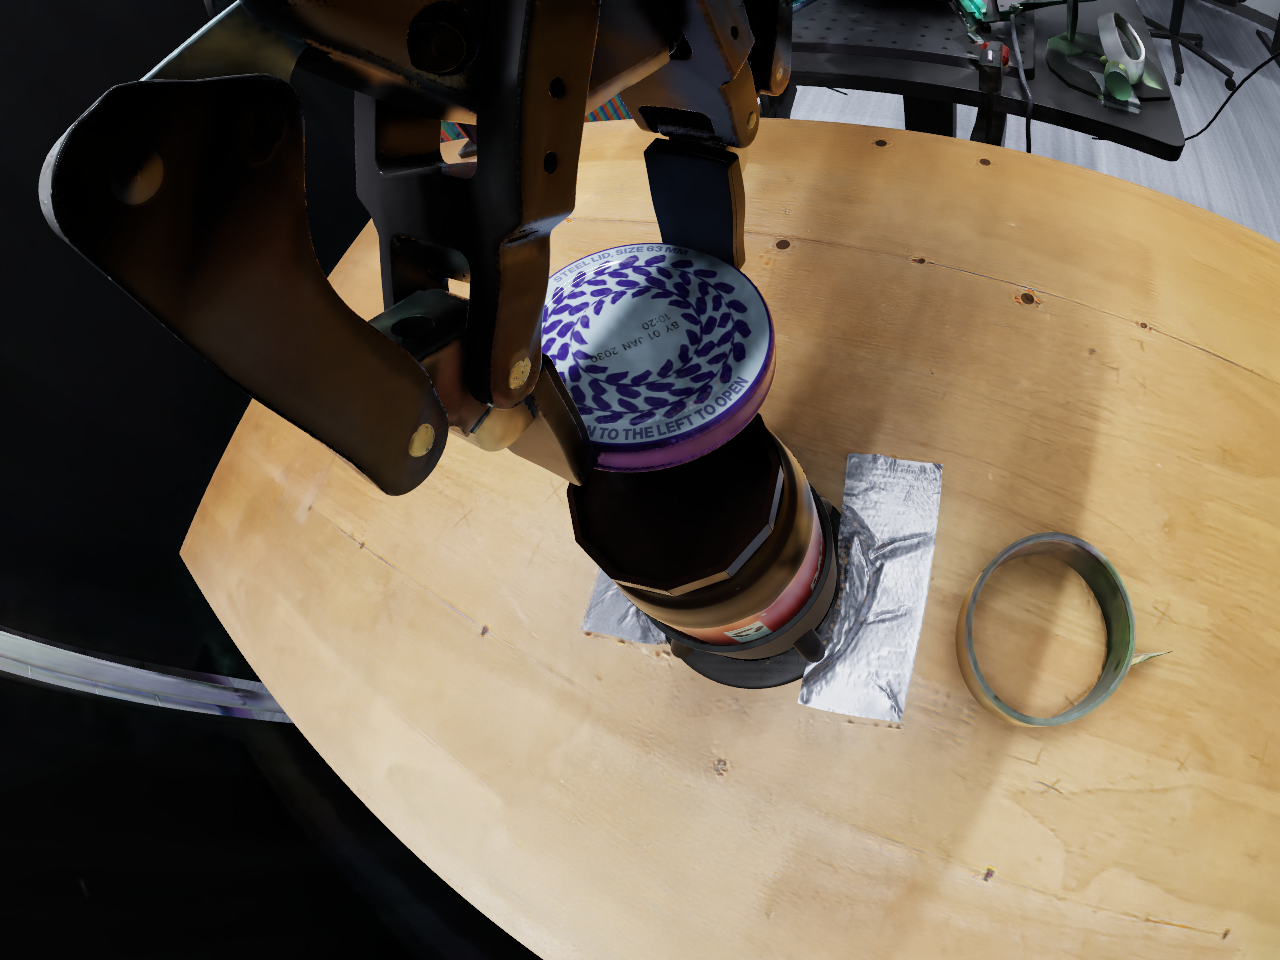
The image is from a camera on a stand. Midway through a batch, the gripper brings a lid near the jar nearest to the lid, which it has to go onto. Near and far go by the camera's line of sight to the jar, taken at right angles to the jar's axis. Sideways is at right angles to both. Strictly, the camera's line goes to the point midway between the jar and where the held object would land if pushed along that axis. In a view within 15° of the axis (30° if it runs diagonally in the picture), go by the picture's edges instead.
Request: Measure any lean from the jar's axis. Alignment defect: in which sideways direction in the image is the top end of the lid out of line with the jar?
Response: Right

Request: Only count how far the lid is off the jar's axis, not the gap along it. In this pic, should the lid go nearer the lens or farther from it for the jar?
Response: Nearer

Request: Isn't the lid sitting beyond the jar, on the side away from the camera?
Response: Yes

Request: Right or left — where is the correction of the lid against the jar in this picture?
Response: Left

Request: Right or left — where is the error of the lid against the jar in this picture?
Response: Right
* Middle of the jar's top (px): (667, 478)
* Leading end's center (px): (640, 353)
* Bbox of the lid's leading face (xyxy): [510, 264, 776, 473]
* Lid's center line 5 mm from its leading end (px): (637, 340)
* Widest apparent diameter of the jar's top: 222 px
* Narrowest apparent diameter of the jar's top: 194 px
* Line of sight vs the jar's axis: 29°
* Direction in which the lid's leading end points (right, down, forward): [0.13, 0.45, 0.88]
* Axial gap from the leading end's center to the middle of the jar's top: 26 mm
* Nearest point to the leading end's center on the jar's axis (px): (631, 436)
